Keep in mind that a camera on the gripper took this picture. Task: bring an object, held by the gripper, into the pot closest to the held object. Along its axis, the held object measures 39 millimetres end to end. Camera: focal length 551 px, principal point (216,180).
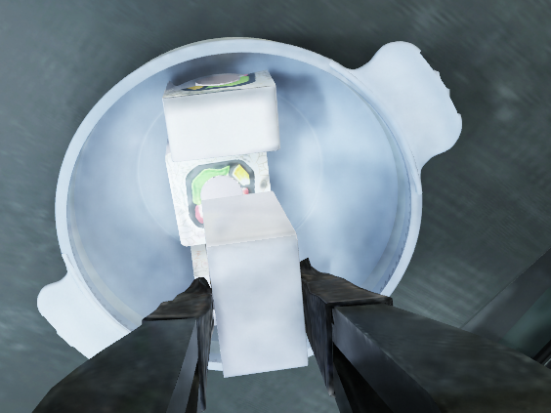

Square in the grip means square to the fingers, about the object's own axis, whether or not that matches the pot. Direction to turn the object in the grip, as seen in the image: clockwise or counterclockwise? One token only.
clockwise

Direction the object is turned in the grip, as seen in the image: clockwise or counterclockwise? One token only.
counterclockwise

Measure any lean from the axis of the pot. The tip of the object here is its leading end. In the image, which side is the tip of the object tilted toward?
Left

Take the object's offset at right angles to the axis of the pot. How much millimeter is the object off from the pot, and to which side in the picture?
0.6 mm to the left

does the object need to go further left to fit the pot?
no

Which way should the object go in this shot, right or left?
It should go right.

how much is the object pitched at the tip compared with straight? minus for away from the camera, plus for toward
-5°

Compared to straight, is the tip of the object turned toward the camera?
No

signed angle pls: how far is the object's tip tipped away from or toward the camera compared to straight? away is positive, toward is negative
+5°

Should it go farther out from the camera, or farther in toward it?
Farther in toward the camera, 3.1 mm.
